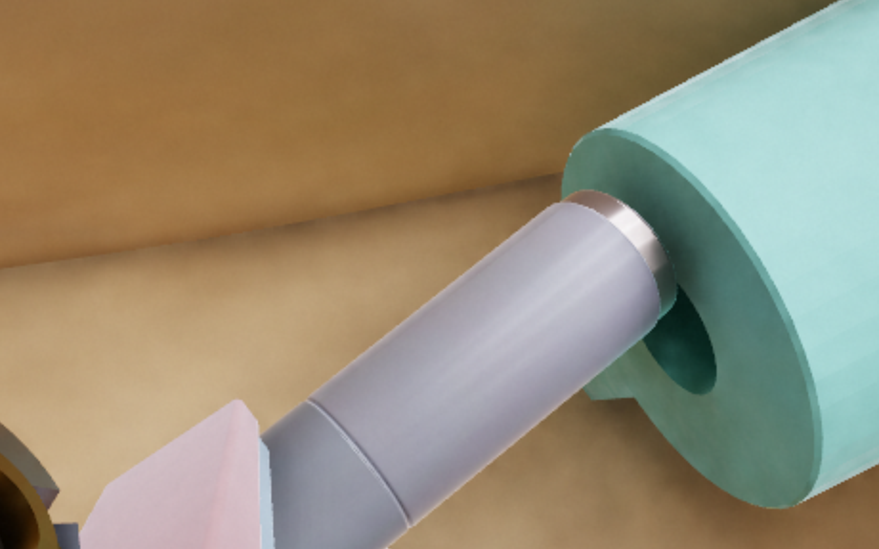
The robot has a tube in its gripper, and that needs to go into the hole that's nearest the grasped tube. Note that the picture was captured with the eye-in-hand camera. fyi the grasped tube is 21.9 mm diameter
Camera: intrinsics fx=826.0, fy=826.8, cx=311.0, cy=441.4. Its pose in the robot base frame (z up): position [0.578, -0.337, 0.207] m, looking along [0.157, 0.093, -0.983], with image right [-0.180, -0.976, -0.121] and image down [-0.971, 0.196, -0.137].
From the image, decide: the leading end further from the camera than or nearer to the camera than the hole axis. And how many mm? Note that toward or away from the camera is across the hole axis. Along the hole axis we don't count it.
Nearer, 9 mm
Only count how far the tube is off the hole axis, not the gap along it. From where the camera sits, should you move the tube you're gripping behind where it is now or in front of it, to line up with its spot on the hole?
Behind
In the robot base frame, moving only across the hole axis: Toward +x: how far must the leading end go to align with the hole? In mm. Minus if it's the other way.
-11
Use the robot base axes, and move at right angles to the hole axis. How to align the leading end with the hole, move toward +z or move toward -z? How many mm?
-z, 11 mm
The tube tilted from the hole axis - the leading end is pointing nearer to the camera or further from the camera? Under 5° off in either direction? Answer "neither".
Further
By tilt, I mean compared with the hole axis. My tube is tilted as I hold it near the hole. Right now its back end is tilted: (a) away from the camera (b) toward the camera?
b
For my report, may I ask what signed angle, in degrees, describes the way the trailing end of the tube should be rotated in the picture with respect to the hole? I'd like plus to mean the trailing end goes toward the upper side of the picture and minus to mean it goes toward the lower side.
+11°
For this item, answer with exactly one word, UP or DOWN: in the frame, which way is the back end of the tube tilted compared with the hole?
DOWN
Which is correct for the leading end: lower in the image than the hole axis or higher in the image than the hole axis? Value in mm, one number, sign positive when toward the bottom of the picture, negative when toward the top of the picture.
-13
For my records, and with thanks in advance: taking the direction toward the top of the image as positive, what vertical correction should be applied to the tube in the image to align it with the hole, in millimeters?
-13 mm
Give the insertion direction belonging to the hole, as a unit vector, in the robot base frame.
[0.28, -0.96, 0.00]
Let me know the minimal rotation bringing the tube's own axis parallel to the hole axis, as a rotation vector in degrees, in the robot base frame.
[-6, -2, -13]
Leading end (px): [617, 253]
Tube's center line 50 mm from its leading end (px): [336, 480]
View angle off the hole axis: 69°
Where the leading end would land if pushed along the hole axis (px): [649, 237]
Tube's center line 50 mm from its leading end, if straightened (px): [295, 420]
